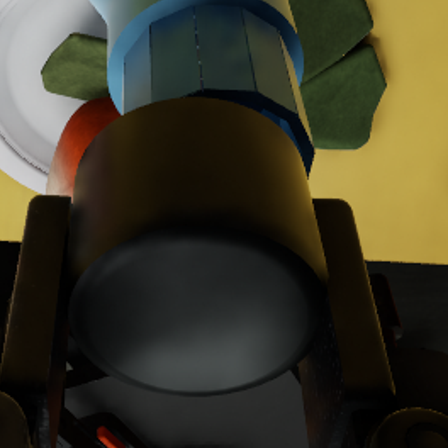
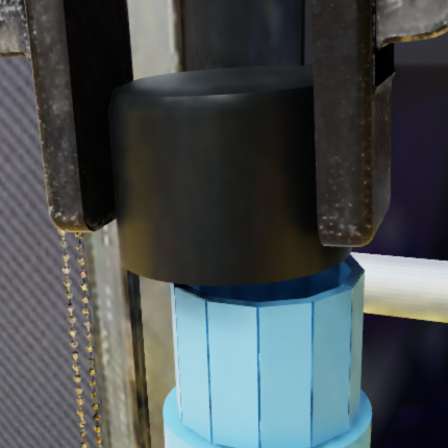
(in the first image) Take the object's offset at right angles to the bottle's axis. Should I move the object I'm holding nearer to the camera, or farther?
I should move it nearer.

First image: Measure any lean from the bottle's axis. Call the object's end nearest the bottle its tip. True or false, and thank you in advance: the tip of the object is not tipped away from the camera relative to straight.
False

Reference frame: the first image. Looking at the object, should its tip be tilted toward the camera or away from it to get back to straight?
toward

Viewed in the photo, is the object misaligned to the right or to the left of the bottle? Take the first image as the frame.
Left
